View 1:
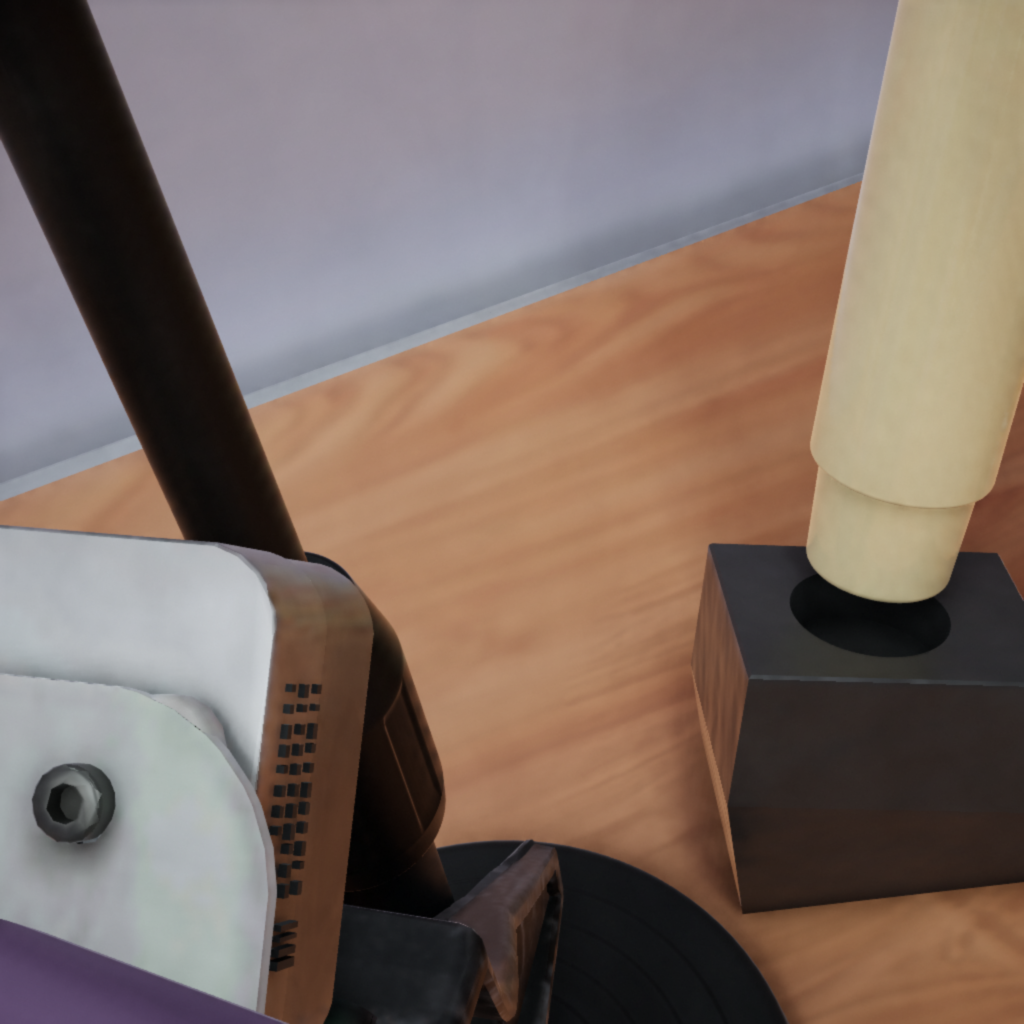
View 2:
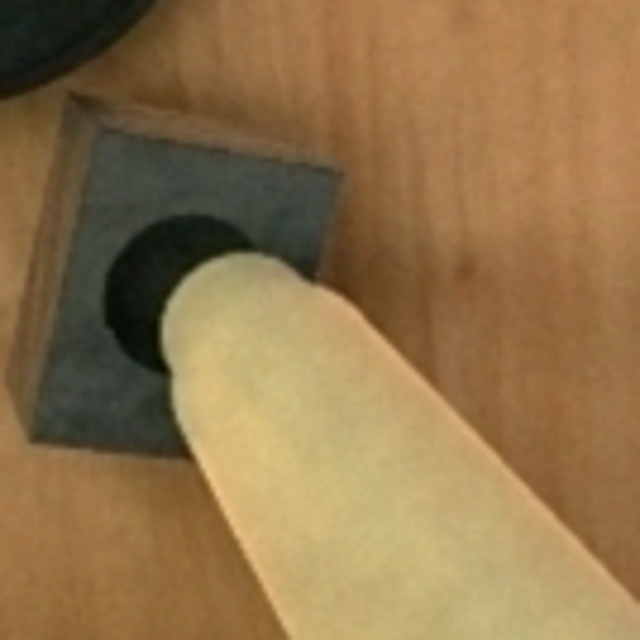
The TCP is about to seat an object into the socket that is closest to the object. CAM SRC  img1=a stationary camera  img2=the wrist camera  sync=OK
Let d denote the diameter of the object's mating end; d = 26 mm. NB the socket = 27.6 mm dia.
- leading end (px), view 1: [876, 566]
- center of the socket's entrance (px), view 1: [870, 612]
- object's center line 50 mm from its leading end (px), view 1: [939, 304]
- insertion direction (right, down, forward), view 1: [-0.08, 0.87, 0.49]
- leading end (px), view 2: [236, 324]
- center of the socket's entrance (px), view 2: [186, 295]
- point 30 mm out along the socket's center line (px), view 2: [241, 367]
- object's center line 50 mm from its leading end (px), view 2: [341, 471]
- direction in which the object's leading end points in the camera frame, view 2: [-0.31, -0.35, 0.89]
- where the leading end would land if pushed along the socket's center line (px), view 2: [228, 315]
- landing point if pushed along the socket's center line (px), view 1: [872, 587]
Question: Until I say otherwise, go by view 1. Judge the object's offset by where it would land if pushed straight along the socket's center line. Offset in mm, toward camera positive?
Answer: -8 mm
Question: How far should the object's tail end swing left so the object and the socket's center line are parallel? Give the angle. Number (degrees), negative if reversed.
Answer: +2
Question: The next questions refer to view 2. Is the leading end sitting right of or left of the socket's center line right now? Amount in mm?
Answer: right, 7 mm
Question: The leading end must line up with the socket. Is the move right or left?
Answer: left
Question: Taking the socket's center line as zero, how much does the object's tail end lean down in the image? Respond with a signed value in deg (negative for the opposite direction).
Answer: +2
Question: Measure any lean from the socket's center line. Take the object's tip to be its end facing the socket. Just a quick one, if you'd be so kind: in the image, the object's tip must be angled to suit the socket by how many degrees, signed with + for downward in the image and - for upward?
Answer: +2°
